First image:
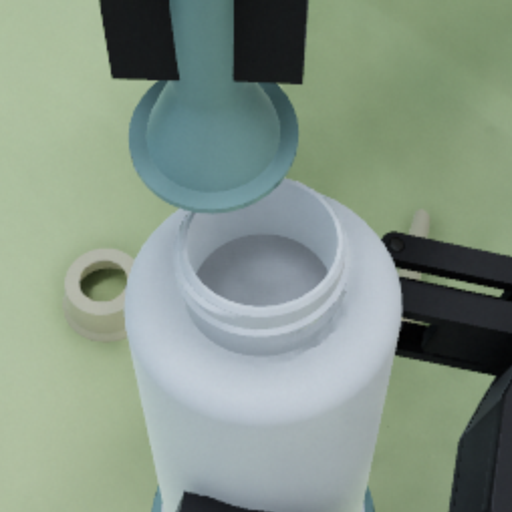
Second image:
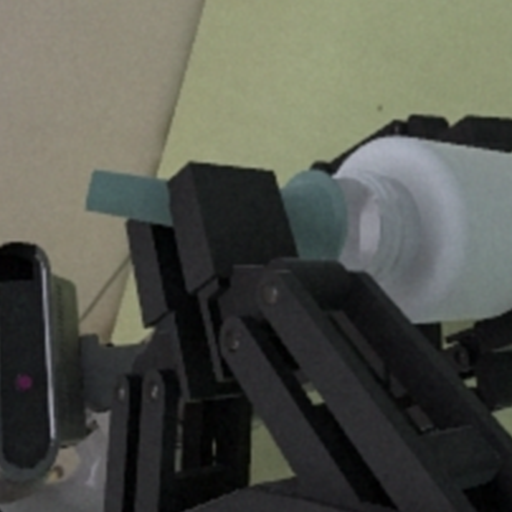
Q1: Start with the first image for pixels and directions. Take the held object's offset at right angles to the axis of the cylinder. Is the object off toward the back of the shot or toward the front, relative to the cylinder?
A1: Toward the back
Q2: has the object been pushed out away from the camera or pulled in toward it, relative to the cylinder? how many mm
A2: pushed out away from the camera, 4.5 mm
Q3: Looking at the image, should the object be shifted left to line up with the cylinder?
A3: No
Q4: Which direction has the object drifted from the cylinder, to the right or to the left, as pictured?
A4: It has drifted to the left.
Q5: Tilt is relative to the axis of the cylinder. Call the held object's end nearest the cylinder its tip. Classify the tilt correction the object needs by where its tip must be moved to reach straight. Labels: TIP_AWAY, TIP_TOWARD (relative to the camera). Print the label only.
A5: TIP_TOWARD
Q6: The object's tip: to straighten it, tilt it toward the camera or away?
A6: Toward, by 5.4°.
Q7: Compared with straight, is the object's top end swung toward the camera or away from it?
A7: The top end is swung toward the camera.
